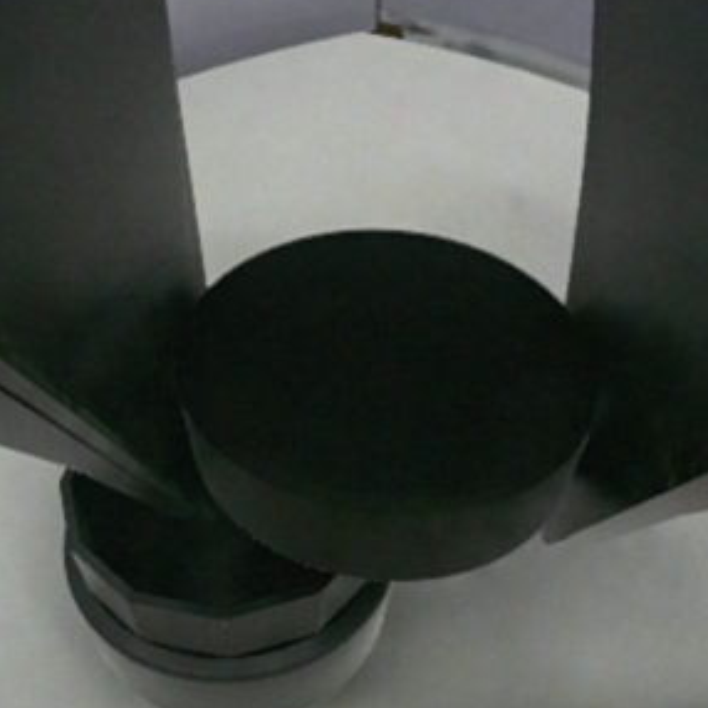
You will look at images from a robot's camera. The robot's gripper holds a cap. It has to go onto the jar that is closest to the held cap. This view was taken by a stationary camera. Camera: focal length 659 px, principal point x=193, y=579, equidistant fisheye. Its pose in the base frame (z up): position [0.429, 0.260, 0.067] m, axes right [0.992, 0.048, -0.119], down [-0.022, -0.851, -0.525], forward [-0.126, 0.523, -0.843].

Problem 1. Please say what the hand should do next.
Swing the cap's top 3.3° to the right, pivoting on its bottom. Move the cap 20 mm to the left and 6 mm toward the viewer. Then slide it straight on.
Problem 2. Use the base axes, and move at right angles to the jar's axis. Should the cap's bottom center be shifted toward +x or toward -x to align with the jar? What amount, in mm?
-x, 20 mm
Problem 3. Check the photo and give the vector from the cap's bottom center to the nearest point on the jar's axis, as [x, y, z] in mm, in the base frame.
[-20.2, -4.7, 0.0]
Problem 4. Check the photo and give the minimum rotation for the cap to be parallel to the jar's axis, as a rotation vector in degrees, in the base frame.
[-1, 3, 0]
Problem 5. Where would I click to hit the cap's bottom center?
x=384, y=415
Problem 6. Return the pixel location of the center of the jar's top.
x=222, y=471
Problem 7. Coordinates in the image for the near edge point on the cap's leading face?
x=396, y=584
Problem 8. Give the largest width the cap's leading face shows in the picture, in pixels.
380 px
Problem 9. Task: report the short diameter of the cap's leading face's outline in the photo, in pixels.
280 px
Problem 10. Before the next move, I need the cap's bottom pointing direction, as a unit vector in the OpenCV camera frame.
[0.18, 0.50, 0.85]
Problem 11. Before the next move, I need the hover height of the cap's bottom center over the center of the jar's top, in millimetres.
4 mm
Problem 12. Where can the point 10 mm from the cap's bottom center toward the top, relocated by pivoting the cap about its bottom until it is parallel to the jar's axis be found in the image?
x=392, y=352
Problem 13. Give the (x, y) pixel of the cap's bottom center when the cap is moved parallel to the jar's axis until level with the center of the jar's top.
x=381, y=439
